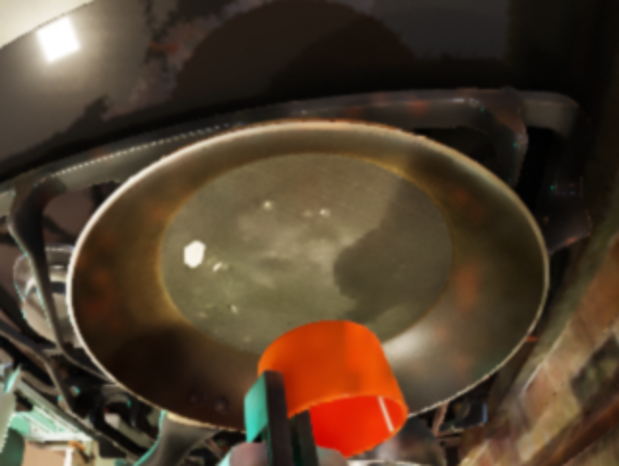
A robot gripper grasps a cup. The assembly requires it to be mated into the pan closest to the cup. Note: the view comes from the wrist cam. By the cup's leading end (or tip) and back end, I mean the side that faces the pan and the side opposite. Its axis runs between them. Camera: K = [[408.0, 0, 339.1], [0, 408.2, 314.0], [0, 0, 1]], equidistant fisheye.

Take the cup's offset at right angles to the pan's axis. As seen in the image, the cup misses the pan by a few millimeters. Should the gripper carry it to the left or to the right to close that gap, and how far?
To the left, 3.1 mm
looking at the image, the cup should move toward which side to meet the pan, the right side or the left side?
the left side
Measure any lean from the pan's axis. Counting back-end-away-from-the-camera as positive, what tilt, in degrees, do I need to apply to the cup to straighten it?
5 degrees
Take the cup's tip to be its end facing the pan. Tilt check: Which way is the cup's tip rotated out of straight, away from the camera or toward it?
The tip is rotated 5° away from the camera.
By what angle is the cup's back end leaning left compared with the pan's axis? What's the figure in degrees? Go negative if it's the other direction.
-8
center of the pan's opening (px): (310, 349)
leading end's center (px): (318, 357)
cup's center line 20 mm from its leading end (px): (329, 398)
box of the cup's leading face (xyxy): [260, 317, 375, 390]
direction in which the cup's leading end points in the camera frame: [-0.24, -0.72, 0.65]
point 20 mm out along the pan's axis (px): (313, 392)
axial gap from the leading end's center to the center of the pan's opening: 4.5 mm
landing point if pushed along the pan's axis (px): (317, 348)
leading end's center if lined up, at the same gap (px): (311, 358)
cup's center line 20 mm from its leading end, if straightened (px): (322, 401)
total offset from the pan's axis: 3.1 mm
